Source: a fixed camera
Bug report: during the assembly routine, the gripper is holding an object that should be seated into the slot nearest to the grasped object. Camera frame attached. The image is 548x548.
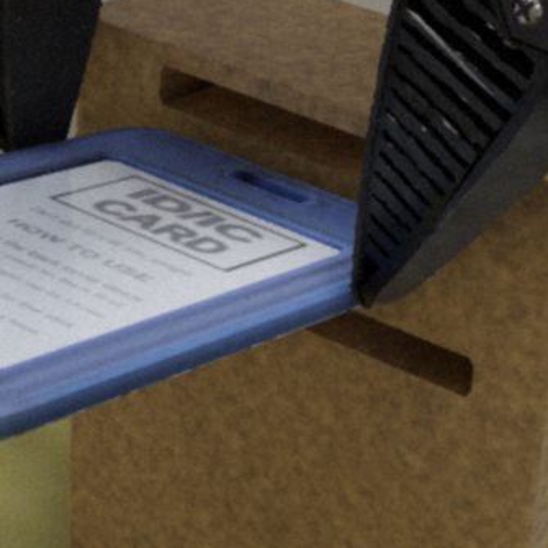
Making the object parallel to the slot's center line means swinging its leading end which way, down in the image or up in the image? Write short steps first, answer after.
Leading end at x=296, y=192
50 mm back along its center line: x=93, y=252
If it were straight, that would be at x=89, y=286
The difference has a component of 29.9 px up in the image
At about 6.66 px/mm, that's 29.9 / 6.66 = 4.5 mm
Its tail end leans asin(4.5 / 50) = 5° that way, so its leading end points down in the image
Answer: up

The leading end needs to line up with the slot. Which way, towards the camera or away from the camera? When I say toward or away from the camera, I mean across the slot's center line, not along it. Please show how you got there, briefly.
Leading end at x=296, y=192, slot at x=318, y=142
Gap along the axis ≈ 5.7 mm
Pushed straight in, it lands at x=317, y=183
Its miss has a component of 17.4 px away from the camera
Scale that way ≈ 4.33 px/mm
Offset = 17.4 / 4.33 = 4.0 mm
Answer: towards

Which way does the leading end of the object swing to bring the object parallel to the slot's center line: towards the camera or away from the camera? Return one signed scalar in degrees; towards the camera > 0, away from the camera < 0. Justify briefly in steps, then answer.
Leading end at x=296, y=192
50 mm back along its center line: x=93, y=252
If it were straight, that would be at x=89, y=286
The difference has a component of 15.9 px towards the camera
At about 4.42 px/mm, that's 15.9 / 4.42 = 3.6 mm
Its tail end leans asin(3.6 / 50) = 4° that way, so its leading end points away from the camera
Answer: 4

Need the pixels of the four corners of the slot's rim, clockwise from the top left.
x=160, y=63, x=493, y=185, x=488, y=227, x=159, y=103

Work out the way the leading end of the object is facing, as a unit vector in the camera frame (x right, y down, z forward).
[0.52, -0.22, 0.82]

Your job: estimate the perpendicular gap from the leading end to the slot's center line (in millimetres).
7.5 mm
